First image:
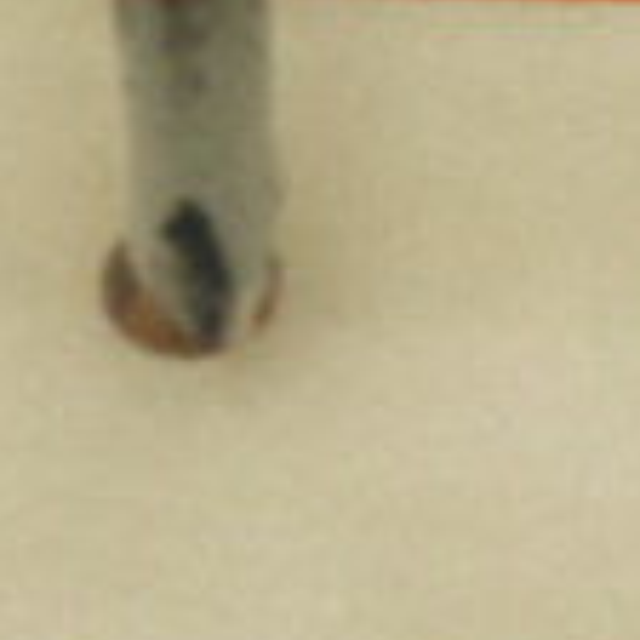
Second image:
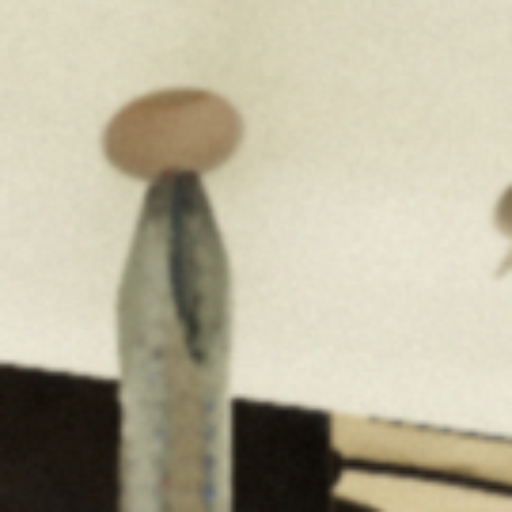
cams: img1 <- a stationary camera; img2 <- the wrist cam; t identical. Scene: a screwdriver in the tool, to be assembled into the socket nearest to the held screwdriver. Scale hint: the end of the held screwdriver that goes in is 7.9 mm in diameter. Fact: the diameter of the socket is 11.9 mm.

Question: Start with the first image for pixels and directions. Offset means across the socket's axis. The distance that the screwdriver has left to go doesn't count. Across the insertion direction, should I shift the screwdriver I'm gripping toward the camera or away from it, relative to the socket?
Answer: I should shift it away from the camera.

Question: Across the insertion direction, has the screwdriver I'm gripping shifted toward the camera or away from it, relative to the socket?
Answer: It has shifted toward the camera.

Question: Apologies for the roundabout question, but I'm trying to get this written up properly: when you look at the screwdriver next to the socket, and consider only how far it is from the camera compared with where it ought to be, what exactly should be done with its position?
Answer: Move it farther from the camera

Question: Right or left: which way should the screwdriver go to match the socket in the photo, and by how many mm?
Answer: Left, 1.4 mm
